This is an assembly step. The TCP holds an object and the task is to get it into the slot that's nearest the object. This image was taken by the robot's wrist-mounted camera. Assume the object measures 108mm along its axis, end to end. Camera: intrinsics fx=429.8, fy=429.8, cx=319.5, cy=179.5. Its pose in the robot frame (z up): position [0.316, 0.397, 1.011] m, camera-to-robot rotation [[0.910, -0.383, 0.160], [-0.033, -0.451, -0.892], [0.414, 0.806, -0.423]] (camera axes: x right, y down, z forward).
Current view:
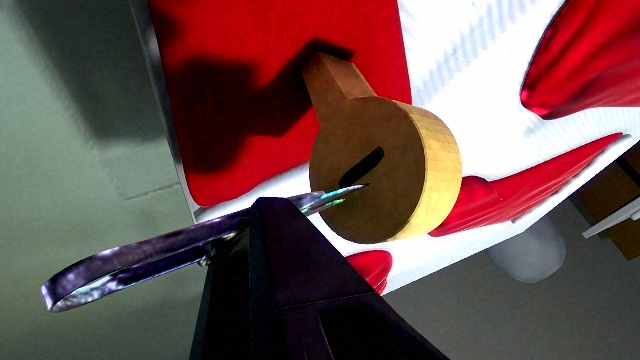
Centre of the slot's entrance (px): (360, 169)

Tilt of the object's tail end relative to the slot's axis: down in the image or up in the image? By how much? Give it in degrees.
11.2° down

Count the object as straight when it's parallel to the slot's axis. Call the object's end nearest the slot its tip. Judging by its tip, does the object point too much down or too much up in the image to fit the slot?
up
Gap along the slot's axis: 0.9 mm

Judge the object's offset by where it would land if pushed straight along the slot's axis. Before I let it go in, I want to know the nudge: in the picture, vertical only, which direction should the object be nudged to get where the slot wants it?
Up

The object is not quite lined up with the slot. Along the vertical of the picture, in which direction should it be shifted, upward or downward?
Upward
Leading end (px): (359, 190)
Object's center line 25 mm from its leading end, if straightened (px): (313, 190)

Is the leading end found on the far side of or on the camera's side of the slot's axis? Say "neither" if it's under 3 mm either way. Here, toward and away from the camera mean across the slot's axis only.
neither
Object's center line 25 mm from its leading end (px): (318, 204)

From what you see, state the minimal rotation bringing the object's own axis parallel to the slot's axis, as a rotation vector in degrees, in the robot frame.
[-8, -9, -3]
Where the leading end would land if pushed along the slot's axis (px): (360, 190)
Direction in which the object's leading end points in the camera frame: [0.62, -0.17, 0.76]
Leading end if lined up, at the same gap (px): (359, 169)

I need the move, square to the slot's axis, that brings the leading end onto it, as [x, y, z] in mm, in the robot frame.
[3.0, 3.2, -6.7]
